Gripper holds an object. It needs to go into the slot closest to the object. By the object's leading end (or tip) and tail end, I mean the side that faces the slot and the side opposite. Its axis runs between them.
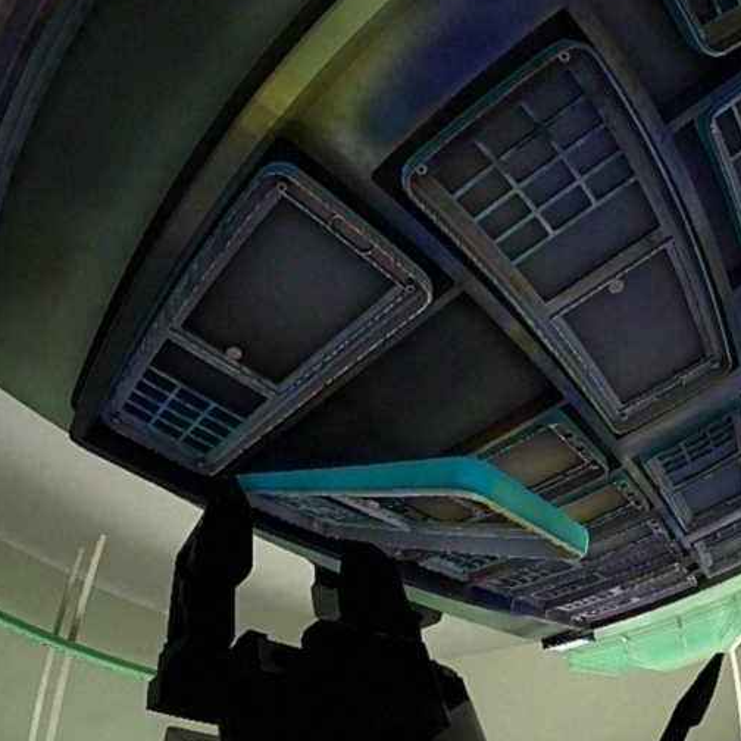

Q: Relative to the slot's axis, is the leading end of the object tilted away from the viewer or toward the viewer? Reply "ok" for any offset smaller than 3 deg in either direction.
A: toward
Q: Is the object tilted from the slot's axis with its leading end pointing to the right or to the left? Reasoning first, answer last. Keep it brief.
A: Leading end at (367, 501)
10 mm back along its center line: (358, 530)
If it were straight, that would be at (366, 529)
The difference has a component of 8.0 px to the left
At about 3.22 px/mm, that's 8.0 / 3.22 = 2.5 mm
Its tail end leans asin(2.5 / 10) = 14° that way, so its leading end points to the right
Final answer: right
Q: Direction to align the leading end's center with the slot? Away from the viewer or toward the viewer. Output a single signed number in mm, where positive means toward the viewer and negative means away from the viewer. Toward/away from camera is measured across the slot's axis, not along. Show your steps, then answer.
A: Leading end at (367, 501), slot at (369, 451)
Gap along the axis ≈ 27.5 mm
Pushed straight in, it lands at (369, 433)
Its miss has a component of 17.5 px toward the viewer
Scale that way ≈ 1.63 px/mm
Offset = 17.5 / 1.63 = 10.7 mm
Final answer: -10.7
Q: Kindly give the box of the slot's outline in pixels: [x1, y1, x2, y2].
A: [216, 290, 571, 530]
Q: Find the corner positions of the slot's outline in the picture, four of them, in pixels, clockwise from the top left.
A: (216, 485), (463, 290), (571, 398), (321, 530)
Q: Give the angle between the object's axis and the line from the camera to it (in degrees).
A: 78 deg
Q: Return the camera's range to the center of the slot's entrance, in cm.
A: 16.6 cm
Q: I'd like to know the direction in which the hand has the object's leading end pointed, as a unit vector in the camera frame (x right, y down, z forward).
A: [0.30, -0.87, 0.40]
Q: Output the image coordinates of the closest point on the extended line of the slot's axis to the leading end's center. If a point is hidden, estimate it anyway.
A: (367, 516)
